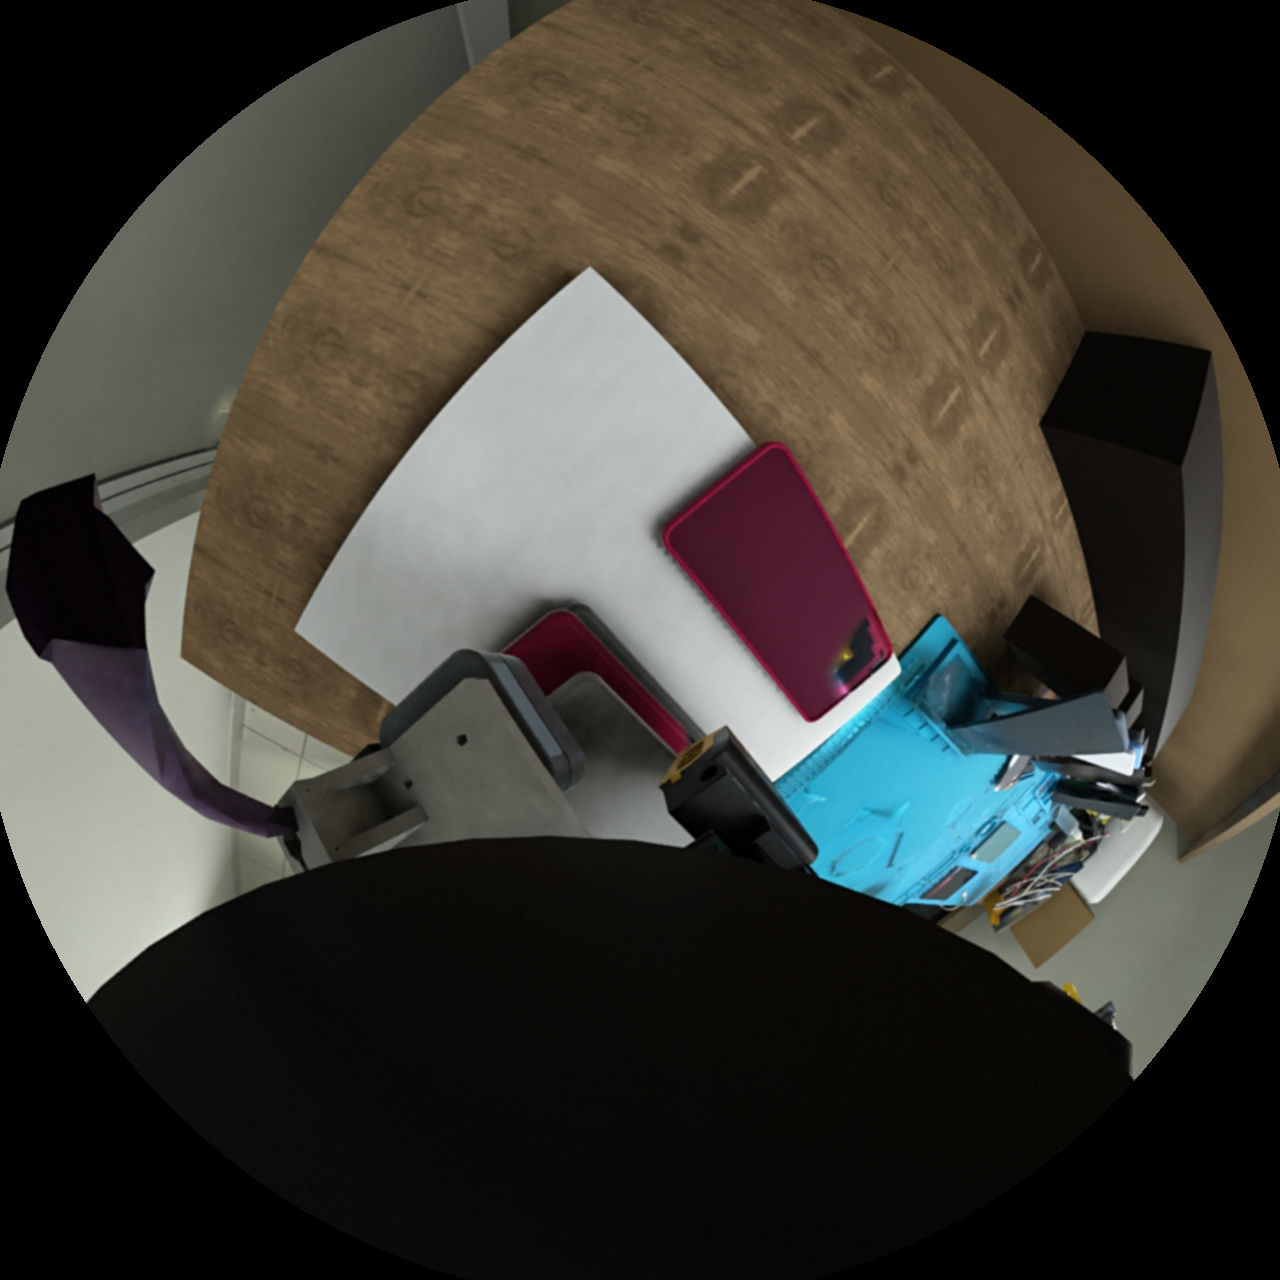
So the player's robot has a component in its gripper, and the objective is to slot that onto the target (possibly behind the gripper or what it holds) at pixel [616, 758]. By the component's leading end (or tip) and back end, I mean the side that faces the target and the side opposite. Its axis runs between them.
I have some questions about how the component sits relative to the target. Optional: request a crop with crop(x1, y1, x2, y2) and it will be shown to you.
crop(350, 540, 820, 1010)
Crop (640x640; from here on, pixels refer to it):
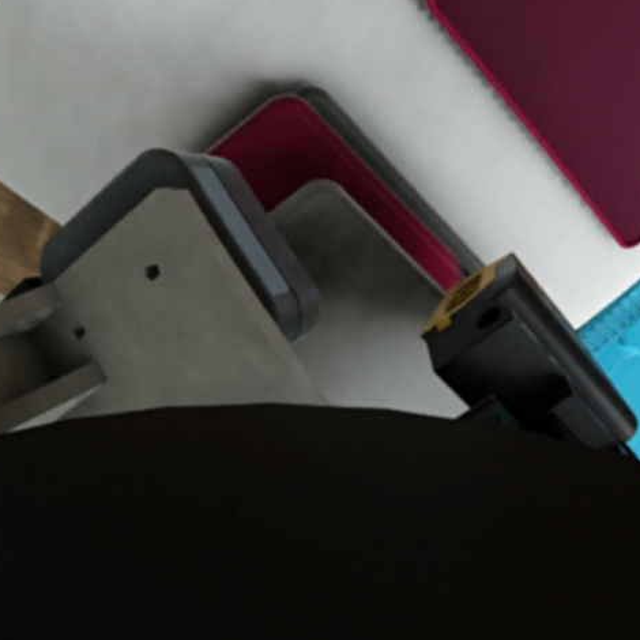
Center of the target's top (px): (362, 296)
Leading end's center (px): (375, 357)
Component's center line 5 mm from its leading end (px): (379, 367)
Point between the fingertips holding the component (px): (373, 357)
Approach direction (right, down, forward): [-0.18, -0.47, 0.86]
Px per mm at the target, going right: 2.7
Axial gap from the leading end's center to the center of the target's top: 26 mm
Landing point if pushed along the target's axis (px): (364, 305)
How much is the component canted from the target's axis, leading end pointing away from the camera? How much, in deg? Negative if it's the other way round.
0
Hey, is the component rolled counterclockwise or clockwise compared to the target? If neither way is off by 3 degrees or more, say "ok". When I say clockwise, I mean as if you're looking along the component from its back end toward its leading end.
ok
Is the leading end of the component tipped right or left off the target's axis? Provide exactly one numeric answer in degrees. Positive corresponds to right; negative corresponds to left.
-5
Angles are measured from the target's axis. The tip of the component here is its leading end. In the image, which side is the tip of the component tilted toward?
Left
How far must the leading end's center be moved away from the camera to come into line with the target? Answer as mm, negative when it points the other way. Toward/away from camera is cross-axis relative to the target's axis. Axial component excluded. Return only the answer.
-4
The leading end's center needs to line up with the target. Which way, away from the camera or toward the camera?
Toward
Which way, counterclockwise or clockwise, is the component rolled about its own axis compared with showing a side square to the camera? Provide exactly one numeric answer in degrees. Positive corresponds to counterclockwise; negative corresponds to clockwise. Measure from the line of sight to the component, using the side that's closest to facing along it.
24
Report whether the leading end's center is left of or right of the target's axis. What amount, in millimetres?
0 mm
